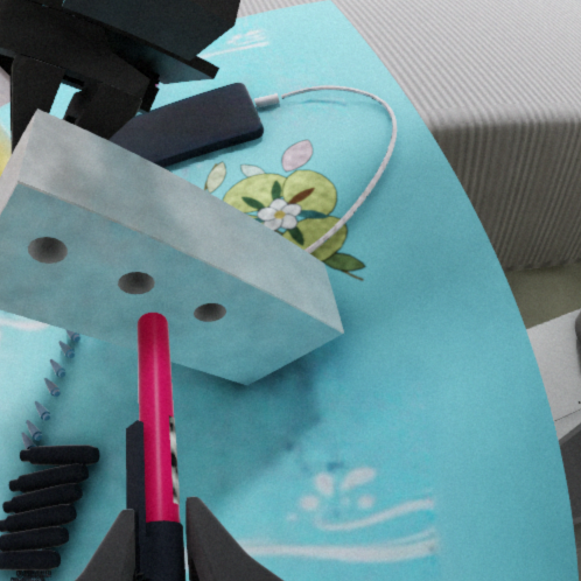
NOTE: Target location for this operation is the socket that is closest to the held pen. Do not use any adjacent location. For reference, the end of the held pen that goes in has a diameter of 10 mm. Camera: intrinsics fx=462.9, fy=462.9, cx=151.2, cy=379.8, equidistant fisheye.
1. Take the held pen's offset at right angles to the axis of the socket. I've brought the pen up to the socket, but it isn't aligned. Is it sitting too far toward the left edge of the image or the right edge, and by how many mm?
The right edge, 5.1 mm
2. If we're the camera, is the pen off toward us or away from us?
toward us
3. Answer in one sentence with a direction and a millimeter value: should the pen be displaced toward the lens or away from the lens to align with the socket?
It should be displaced 1.9 mm away from the lens.
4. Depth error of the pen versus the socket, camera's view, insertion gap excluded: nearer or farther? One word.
nearer
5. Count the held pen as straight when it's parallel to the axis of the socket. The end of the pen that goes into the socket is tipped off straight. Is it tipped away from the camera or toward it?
away
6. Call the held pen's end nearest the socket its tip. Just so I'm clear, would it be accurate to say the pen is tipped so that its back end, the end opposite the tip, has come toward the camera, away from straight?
Yes
